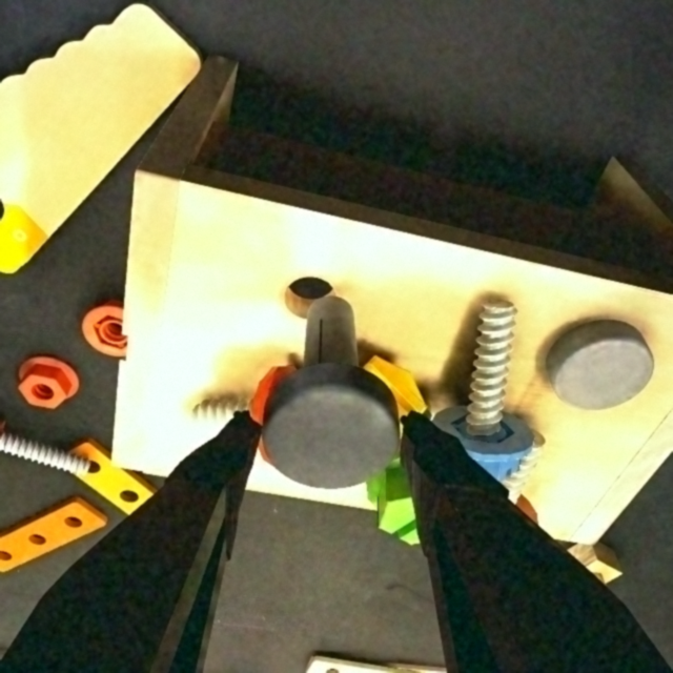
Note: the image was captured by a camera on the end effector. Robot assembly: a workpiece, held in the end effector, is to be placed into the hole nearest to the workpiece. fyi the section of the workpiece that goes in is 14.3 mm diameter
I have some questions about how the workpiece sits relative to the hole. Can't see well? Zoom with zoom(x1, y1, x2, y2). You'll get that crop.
zoom(200, 240, 460, 500)
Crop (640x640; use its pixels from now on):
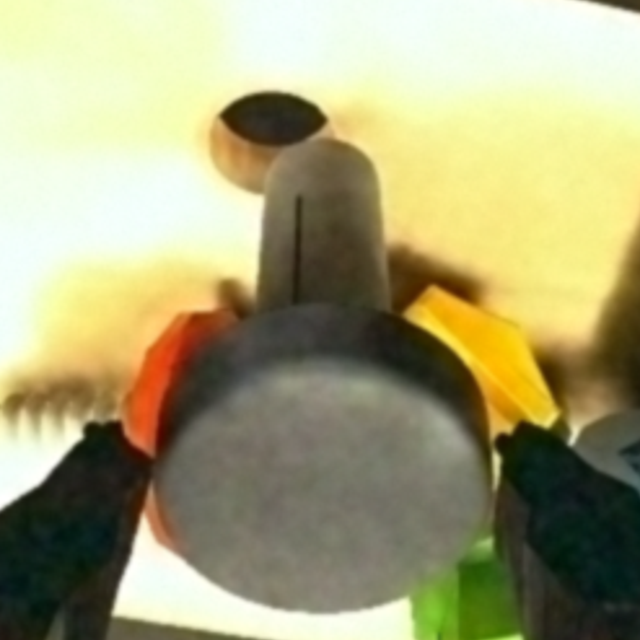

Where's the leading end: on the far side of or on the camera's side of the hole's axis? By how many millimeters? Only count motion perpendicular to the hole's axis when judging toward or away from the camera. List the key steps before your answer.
Leading end at (322, 185), hole at (272, 145)
Gap along the axis ≈ 9.9 mm
Pushed straight in, it lands at (322, 140)
Its miss has a component of 6.6 px towards the camera
Scale that way ≈ 6.54 px/mm
Offset = 6.6 / 6.54 = 1.0 mm
So: camera's side, 1.0 mm

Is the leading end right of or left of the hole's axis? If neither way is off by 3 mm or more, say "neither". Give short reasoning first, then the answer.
Leading end at (322, 185), hole at (272, 145)
Gap along the axis ≈ 9.9 mm
Pushed straight in, it lands at (322, 140)
Its miss has a component of 49.6 px right
Scale that way ≈ 7.9 px/mm
Offset = 49.6 / 7.9 = 6.3 mm
So: right

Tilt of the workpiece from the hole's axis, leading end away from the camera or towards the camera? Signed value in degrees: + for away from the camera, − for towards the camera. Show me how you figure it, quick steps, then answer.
Leading end at (322, 185)
50 mm back along its center line: (323, 466)
If it were straight, that would be at (323, 485)
The difference has a component of 18.5 px towards the camera
At about 7.26 px/mm, that's 18.5 / 7.26 = 2.5 mm
Its back end leans asin(2.5 / 50) = 3° that way, so its leading end points away from the camera
So: +3

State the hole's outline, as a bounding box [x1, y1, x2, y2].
[208, 91, 335, 196]

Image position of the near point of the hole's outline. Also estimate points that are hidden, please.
(272, 91)

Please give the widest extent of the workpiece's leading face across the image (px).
115 px

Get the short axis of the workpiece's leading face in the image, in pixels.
97 px

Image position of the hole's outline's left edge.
(208, 144)

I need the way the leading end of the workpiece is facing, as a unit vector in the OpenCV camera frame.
[-0.01, -0.57, 0.82]

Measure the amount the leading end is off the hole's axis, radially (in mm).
6.4 mm
